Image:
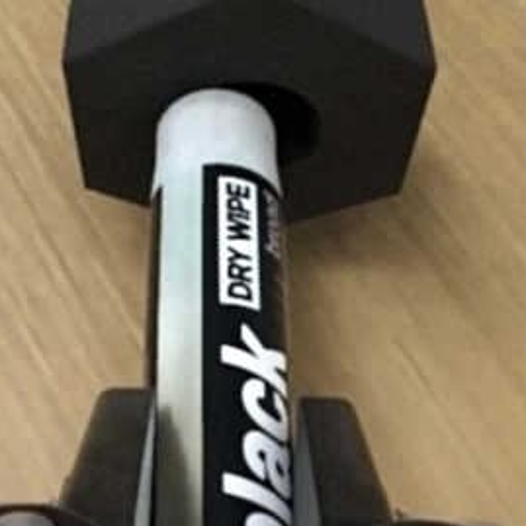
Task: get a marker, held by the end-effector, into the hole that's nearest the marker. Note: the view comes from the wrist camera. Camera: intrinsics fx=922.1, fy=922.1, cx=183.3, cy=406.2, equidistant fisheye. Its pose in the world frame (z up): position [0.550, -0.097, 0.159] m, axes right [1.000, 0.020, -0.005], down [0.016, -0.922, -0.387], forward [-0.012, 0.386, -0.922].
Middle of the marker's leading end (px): [215, 134]
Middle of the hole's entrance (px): [247, 132]
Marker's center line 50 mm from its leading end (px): [217, 390]
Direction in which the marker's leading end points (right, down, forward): [0.02, -0.82, 0.57]
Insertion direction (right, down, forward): [0.02, -0.92, 0.39]
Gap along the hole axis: 2 mm
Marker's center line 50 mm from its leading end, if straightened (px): [214, 428]
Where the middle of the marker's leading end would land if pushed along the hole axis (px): [215, 124]
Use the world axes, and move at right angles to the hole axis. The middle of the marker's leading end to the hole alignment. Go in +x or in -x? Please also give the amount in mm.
+x, 5 mm
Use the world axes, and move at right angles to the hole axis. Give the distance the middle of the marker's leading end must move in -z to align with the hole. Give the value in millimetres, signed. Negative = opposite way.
2
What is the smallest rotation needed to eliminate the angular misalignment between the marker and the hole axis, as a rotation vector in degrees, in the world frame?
[12, 0, 0]
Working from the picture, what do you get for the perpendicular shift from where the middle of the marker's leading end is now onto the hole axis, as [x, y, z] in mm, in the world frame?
[5.1, 0.0, -1.7]
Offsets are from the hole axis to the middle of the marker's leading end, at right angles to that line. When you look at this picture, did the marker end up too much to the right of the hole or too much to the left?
left
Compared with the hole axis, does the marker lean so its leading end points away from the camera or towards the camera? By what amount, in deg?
Away, 11.7°
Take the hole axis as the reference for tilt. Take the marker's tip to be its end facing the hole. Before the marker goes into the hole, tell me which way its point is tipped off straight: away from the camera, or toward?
Away
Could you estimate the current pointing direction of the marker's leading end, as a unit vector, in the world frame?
[0.00, 0.98, -0.20]
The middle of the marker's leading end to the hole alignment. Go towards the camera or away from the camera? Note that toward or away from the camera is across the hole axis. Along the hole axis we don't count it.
Away
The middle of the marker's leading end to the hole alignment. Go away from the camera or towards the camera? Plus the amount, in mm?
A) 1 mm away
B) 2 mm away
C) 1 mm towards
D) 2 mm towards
B
